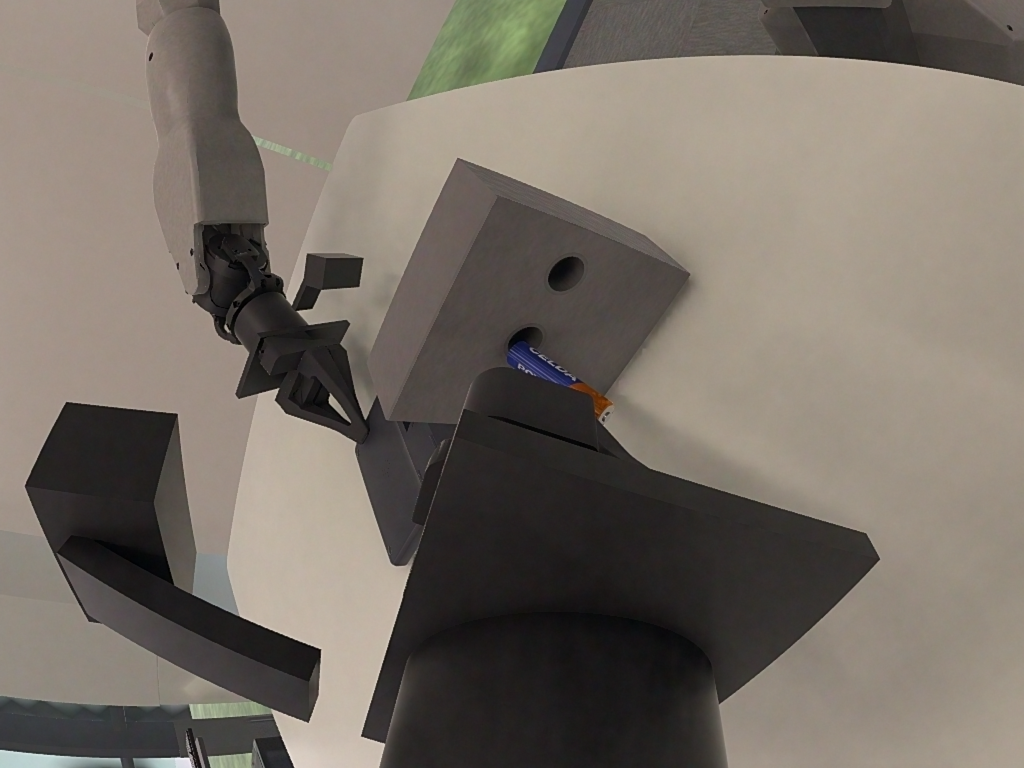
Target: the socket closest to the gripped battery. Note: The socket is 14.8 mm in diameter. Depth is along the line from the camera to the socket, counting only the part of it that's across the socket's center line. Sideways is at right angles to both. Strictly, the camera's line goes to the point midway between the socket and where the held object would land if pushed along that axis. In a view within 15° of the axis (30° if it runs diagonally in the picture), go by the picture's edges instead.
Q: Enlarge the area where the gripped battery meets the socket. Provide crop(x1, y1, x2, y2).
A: crop(470, 300, 580, 410)
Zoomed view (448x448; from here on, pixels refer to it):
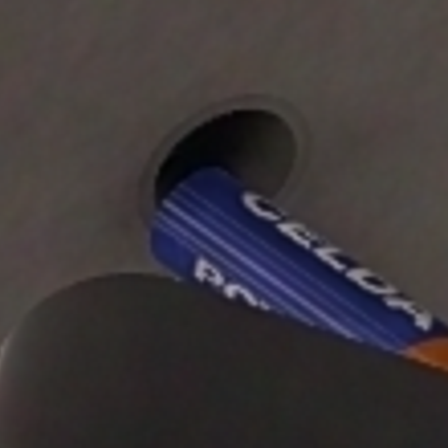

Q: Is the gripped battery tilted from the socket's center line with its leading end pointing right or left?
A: Left

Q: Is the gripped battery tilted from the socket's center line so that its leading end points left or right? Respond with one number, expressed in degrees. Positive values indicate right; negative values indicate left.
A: -18

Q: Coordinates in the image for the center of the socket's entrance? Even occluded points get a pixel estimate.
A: [225, 172]

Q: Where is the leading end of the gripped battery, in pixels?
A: [185, 212]

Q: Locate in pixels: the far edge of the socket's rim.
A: [253, 215]

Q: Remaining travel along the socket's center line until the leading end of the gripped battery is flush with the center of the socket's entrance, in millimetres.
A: 3 mm

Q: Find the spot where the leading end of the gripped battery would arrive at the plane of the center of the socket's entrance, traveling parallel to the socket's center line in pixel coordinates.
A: [171, 191]

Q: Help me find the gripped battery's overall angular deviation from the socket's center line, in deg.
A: 19 degrees
